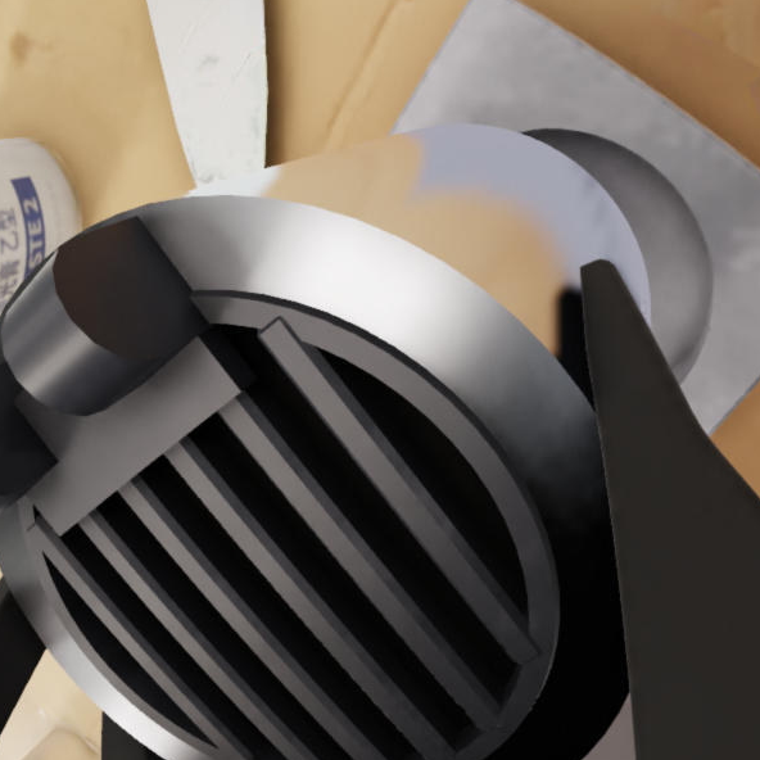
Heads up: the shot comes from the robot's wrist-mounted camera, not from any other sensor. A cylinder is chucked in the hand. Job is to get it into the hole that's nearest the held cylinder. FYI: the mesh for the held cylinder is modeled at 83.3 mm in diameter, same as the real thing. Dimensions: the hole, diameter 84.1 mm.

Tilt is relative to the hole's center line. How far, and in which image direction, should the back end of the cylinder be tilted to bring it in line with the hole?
4.9° to the left
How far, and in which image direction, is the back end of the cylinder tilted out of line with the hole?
4.9° to the right
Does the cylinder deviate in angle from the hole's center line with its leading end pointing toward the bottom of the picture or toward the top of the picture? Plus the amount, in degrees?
1.1° up
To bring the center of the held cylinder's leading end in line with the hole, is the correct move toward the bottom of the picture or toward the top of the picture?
Down
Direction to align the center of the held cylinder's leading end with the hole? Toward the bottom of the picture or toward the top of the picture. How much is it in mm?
2 mm down
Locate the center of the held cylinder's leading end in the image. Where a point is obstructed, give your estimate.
(465, 308)
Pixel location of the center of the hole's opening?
(553, 289)
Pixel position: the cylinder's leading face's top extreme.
(469, 123)
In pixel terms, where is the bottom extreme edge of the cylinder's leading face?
(458, 471)
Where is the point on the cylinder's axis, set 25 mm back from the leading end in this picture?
(438, 342)
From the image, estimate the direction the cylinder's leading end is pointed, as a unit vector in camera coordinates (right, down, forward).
[0.31, -0.42, 0.85]
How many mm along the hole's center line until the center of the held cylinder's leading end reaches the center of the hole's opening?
35 mm
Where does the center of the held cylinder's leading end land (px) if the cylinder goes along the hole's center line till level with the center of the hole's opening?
(502, 276)
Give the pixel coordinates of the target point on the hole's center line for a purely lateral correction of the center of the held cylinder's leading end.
(523, 323)
